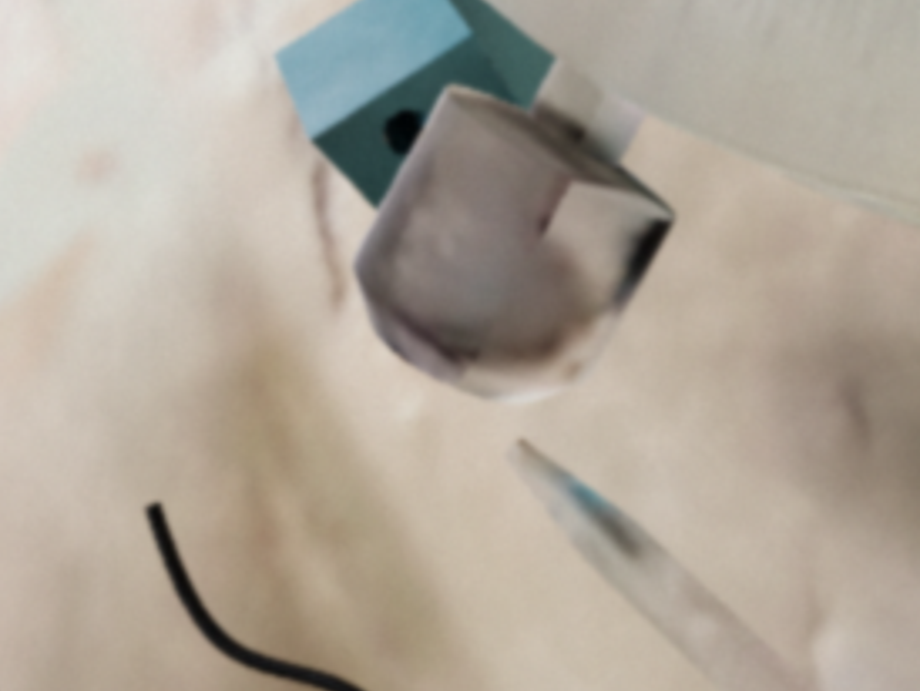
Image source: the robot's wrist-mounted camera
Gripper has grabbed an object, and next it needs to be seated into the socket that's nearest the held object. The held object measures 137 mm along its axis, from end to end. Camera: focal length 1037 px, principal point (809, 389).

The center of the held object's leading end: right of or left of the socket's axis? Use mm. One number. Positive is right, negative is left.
-8.2
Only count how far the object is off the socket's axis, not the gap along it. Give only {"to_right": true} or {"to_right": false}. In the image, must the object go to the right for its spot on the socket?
{"to_right": true}
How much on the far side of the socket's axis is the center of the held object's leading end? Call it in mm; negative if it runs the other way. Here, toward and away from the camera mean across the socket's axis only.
6.1
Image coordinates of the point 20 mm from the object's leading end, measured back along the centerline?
(608, 537)
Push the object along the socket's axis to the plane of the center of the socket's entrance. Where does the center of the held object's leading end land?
(381, 176)
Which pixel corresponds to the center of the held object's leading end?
(515, 449)
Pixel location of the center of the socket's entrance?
(409, 133)
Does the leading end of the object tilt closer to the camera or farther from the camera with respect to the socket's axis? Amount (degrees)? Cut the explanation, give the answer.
14.1° closer
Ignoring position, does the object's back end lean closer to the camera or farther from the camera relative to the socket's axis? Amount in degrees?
14.1° farther
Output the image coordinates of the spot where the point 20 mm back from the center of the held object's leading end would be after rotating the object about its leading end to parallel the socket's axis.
(563, 547)
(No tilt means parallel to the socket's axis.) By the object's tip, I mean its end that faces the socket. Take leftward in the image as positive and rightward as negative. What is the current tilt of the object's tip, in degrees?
17.0°
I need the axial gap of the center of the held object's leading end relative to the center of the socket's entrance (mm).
80.7
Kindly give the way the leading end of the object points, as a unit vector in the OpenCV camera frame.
[-0.74, -0.59, 0.32]
